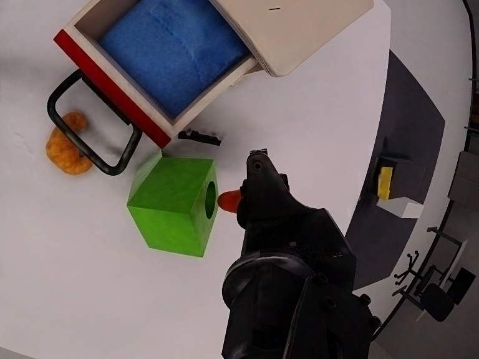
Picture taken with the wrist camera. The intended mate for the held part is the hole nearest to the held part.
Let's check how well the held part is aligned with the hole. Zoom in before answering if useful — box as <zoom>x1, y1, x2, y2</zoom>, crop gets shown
<zoom>170, 140, 270, 240</zoom>
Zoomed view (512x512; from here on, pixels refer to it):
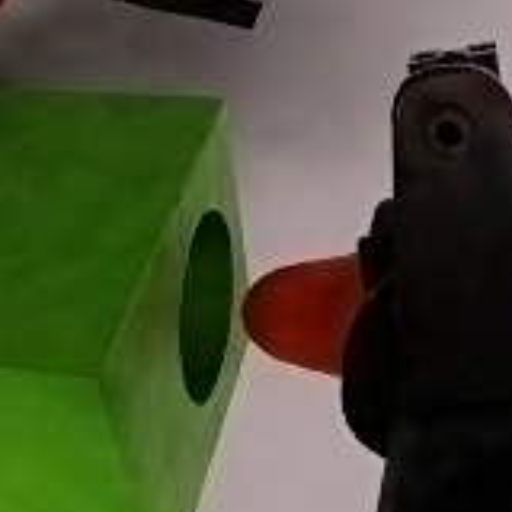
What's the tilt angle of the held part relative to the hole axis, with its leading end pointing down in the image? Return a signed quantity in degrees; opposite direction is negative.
+1
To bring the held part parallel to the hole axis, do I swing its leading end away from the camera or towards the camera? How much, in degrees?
1° away
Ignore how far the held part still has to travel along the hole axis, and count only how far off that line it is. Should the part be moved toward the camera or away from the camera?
toward the camera
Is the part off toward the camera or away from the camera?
away from the camera
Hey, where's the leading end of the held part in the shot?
(241, 310)
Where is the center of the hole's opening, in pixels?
(207, 307)
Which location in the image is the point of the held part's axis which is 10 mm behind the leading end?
(302, 314)
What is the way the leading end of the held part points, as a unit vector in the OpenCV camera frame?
[-0.99, -0.06, 0.12]
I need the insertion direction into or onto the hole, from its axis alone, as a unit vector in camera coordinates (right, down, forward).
[-0.99, -0.07, 0.15]
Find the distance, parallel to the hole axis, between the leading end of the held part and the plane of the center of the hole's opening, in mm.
4 mm
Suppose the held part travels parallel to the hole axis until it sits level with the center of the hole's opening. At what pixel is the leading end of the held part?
(216, 308)
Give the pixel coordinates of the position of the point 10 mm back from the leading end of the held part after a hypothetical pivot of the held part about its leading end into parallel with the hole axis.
(301, 315)
